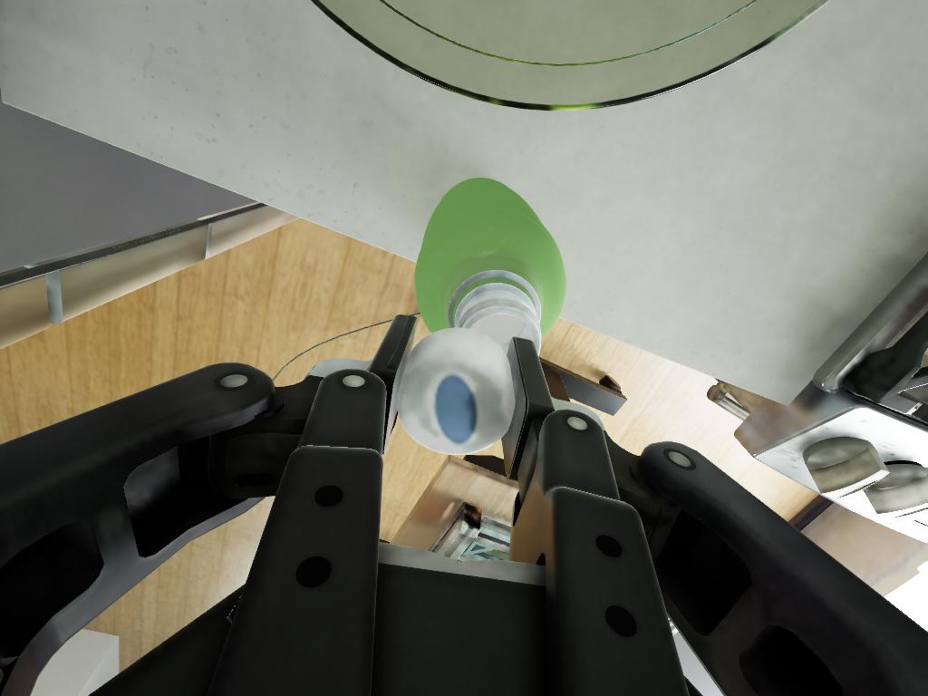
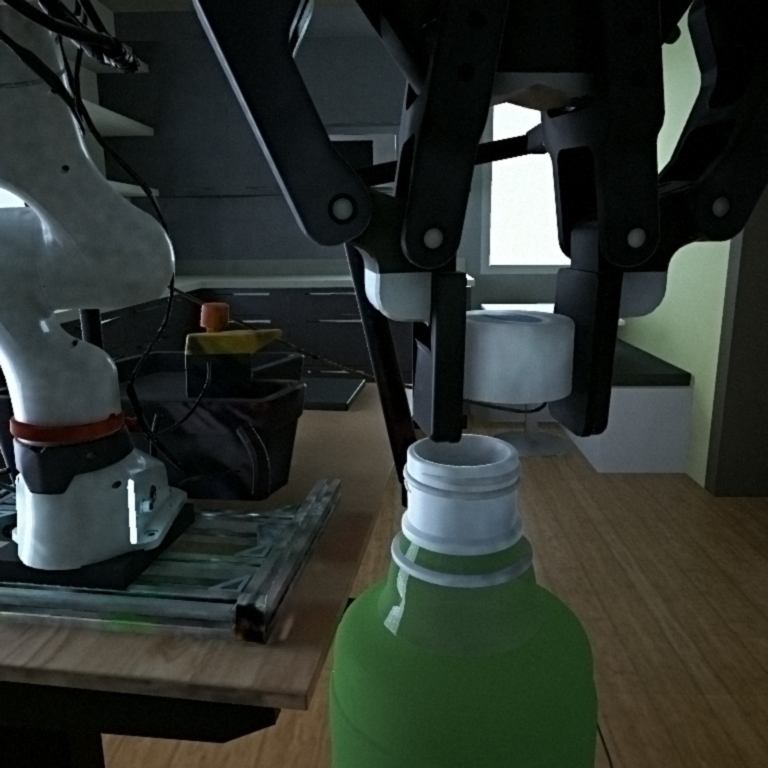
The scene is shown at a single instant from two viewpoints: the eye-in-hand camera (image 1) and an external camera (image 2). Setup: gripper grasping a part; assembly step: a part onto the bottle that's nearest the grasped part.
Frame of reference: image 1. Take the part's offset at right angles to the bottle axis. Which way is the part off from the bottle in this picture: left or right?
left
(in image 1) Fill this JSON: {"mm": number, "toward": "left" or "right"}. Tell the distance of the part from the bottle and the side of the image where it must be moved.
{"mm": 13, "toward": "right"}
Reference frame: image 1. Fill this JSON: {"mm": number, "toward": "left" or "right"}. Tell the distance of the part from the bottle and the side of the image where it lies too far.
{"mm": 13, "toward": "left"}
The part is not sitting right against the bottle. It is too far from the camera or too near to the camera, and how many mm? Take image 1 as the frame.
Too far from the camera, by 2 mm.
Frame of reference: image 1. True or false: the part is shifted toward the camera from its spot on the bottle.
False
